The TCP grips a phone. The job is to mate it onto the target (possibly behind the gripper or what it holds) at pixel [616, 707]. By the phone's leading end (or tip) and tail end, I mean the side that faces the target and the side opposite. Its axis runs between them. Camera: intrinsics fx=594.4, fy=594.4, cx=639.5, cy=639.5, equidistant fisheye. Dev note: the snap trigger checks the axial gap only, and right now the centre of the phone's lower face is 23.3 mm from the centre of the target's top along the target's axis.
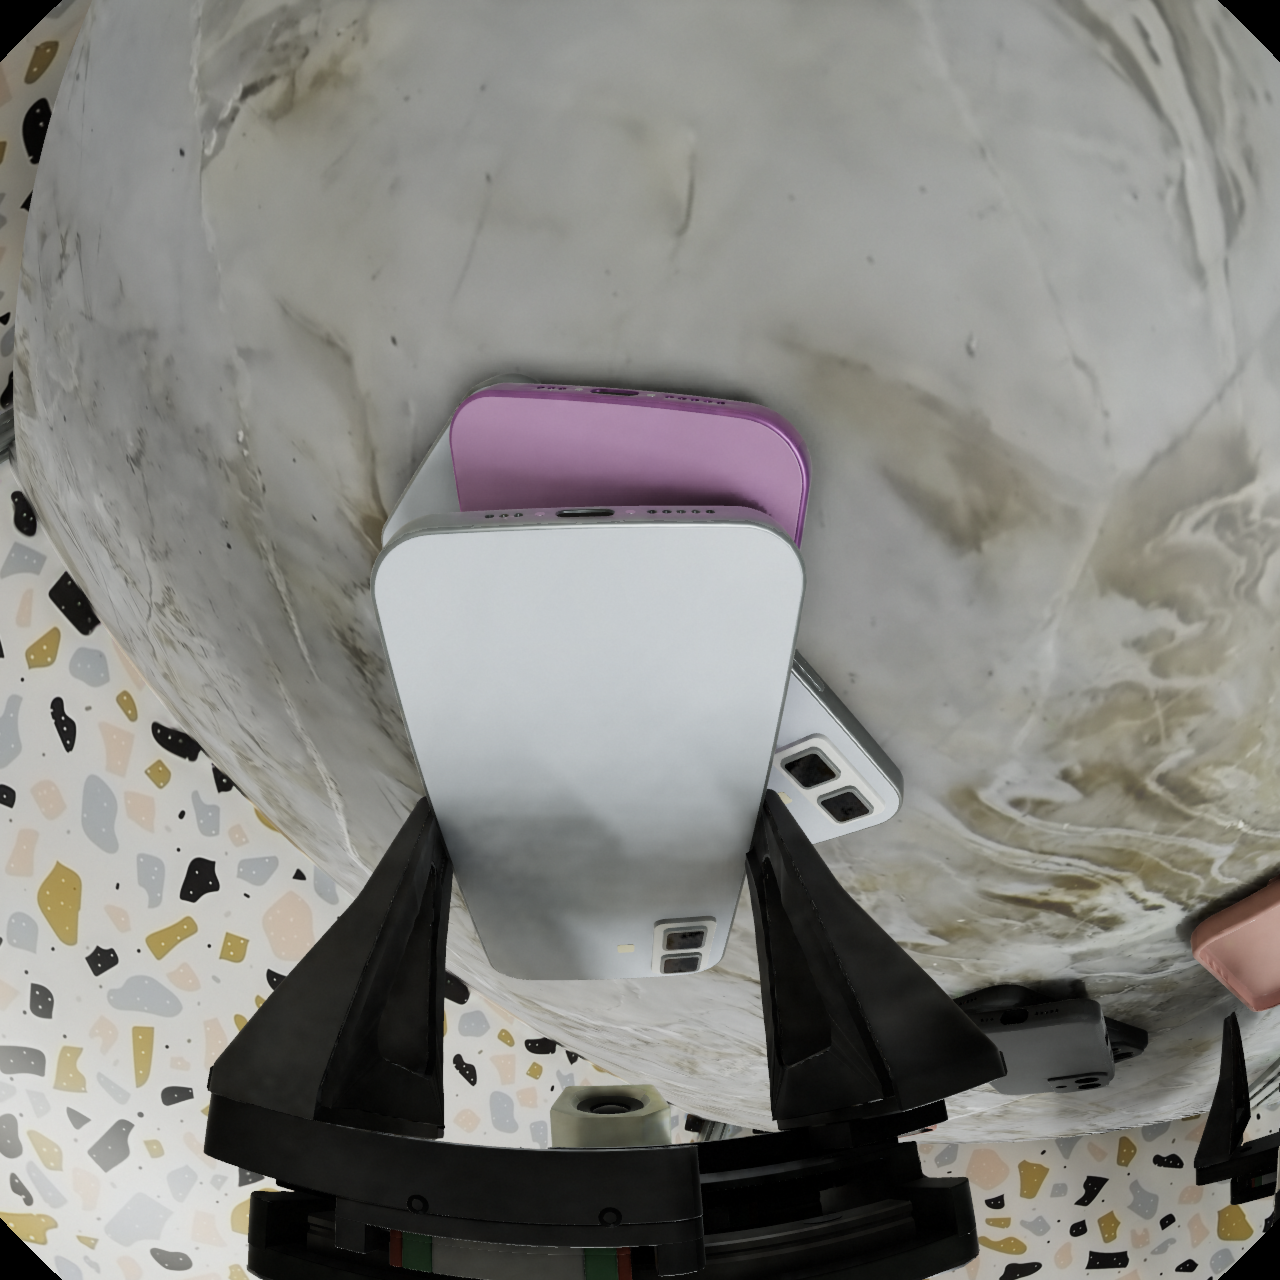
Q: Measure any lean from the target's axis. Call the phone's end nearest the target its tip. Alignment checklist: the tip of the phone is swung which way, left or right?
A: left

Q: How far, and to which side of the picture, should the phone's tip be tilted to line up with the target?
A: 20° to the right

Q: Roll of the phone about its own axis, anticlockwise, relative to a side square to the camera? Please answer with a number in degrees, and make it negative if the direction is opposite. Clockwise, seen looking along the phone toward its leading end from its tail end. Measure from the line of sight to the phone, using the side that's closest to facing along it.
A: 1

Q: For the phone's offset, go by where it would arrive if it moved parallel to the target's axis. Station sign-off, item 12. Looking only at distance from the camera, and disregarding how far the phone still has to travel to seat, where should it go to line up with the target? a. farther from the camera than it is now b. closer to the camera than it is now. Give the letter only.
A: b

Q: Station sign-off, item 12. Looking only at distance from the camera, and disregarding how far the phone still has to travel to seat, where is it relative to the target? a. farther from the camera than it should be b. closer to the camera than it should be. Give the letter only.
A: a

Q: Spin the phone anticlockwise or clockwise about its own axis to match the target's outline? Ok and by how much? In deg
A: 0 degrees

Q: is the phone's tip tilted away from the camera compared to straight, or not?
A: yes

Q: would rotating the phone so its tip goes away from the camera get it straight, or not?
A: no
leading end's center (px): (598, 818)
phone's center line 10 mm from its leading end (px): (599, 852)
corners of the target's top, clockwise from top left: (437, 389), (819, 422), (728, 892), (527, 829)
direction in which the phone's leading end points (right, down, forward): [-0.07, -0.54, 0.84]
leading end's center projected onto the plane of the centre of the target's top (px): (633, 746)
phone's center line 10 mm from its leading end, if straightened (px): (580, 852)
